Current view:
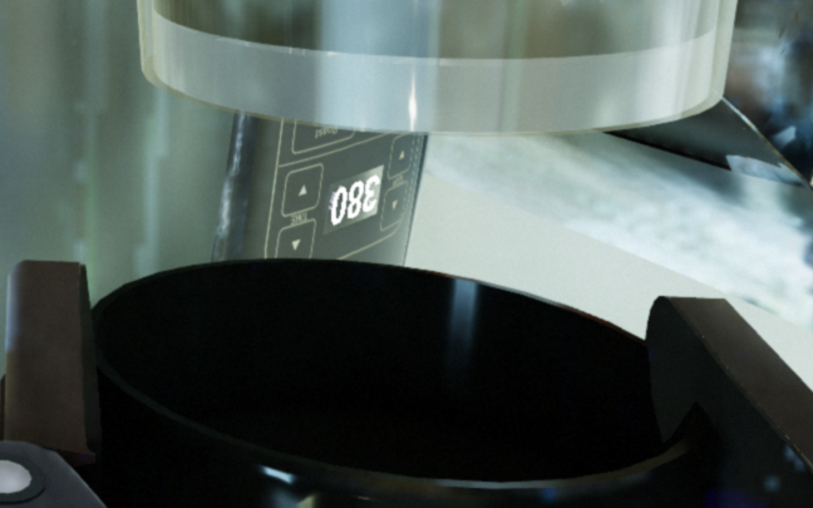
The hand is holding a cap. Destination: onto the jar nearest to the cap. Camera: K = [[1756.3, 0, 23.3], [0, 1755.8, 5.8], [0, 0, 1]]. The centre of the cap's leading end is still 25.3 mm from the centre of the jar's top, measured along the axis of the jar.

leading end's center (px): (386, 354)
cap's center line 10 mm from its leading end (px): (375, 460)
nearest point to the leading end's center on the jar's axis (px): (413, 351)
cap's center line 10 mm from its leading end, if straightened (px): (383, 461)
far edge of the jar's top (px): (422, 24)
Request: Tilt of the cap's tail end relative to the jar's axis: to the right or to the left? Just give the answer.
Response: left
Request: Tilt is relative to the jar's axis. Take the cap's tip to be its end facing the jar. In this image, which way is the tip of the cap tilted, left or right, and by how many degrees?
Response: Right, 4 degrees
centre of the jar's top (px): (422, 71)
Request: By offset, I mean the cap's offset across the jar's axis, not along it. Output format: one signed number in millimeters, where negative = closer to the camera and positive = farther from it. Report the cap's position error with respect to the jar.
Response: -1
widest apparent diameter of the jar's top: 584 px
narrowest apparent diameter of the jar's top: 111 px
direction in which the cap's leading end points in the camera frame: [0.06, -0.98, -0.17]
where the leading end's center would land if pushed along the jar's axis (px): (394, 72)
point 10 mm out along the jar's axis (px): (419, 184)
